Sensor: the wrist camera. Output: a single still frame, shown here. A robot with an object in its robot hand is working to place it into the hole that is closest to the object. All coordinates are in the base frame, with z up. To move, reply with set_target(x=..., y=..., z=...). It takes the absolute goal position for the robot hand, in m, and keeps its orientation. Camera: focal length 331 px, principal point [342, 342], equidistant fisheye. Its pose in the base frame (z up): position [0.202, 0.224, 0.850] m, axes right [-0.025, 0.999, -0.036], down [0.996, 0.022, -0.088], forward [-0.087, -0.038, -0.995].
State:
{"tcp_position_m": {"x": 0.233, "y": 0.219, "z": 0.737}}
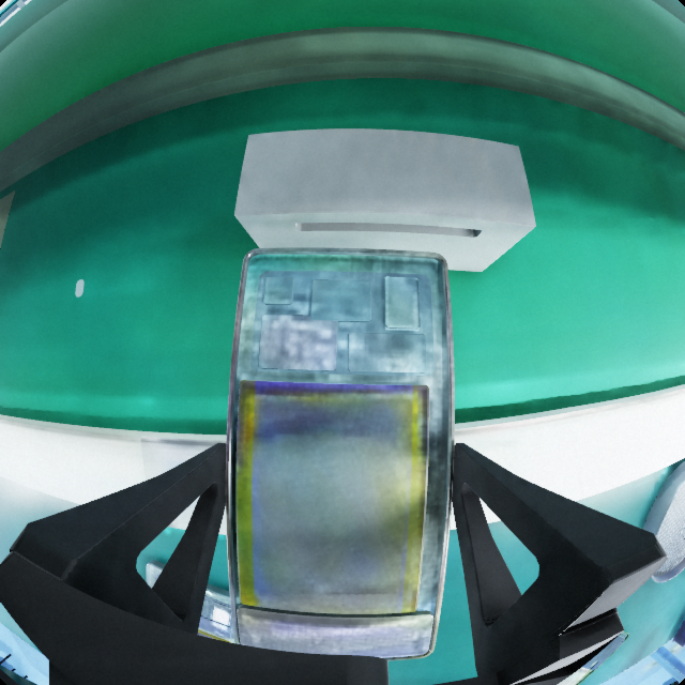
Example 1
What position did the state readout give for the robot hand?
{"x": 0.233, "y": 0.219, "z": 0.737}
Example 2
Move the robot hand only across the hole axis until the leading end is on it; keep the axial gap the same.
set_target(x=0.233, y=0.238, z=0.729)
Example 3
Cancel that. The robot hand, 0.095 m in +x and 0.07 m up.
set_target(x=0.328, y=0.219, z=0.807)
